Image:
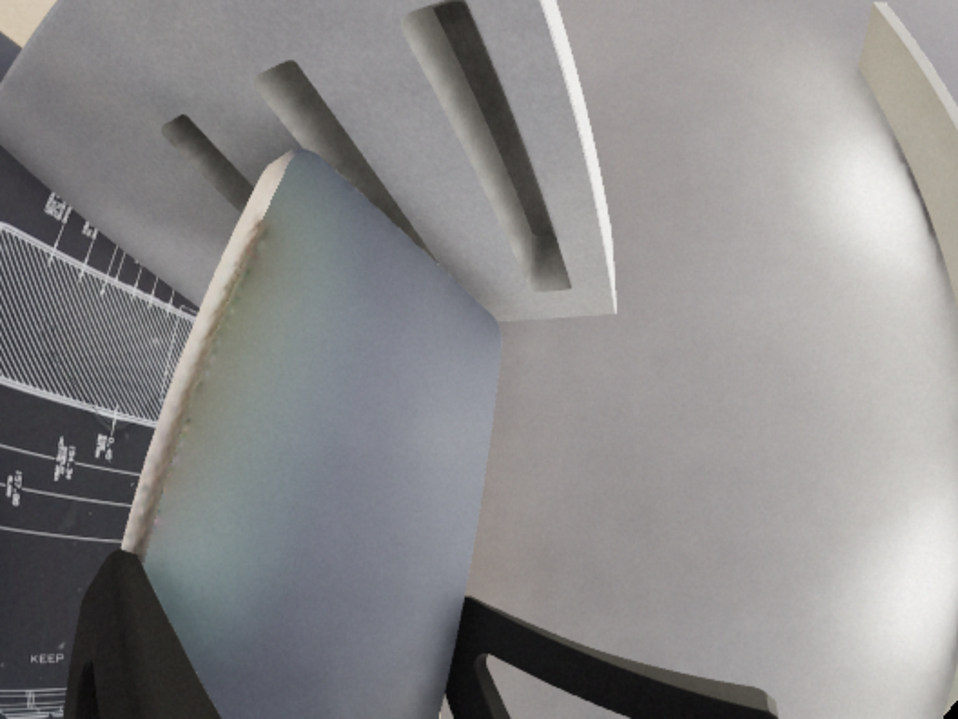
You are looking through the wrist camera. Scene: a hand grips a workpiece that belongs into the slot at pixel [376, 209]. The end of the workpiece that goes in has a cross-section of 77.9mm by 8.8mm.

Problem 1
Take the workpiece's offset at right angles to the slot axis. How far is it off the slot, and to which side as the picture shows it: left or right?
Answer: 10 mm to the right
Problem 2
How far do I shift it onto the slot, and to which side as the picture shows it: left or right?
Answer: 10 mm to the left
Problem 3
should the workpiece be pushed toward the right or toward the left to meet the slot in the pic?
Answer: toward the left
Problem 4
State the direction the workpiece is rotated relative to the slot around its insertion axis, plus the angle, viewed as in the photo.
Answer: counterclockwise, 12°
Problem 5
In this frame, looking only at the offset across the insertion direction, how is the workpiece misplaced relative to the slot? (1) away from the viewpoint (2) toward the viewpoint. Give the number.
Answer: 1
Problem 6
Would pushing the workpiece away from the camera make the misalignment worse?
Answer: Yes
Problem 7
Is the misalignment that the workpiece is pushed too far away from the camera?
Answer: Yes
